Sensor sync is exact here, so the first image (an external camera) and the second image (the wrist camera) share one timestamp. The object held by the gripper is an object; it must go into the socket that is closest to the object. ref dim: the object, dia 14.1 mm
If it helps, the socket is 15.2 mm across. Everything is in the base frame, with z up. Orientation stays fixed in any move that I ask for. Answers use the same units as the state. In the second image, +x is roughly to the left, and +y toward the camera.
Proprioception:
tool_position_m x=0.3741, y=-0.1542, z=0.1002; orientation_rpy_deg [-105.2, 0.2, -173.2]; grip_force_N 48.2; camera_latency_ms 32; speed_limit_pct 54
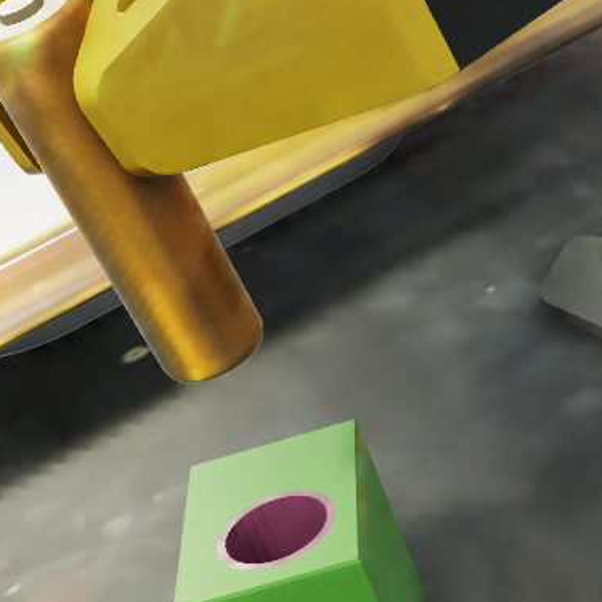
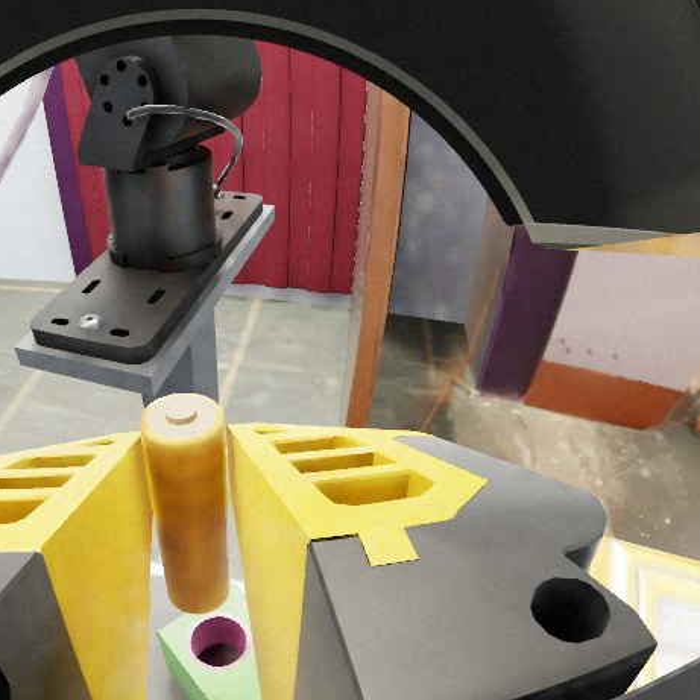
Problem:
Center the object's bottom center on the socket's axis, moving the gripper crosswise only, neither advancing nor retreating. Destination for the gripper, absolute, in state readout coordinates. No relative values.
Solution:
x=0.3705, y=-0.1544, z=0.1002
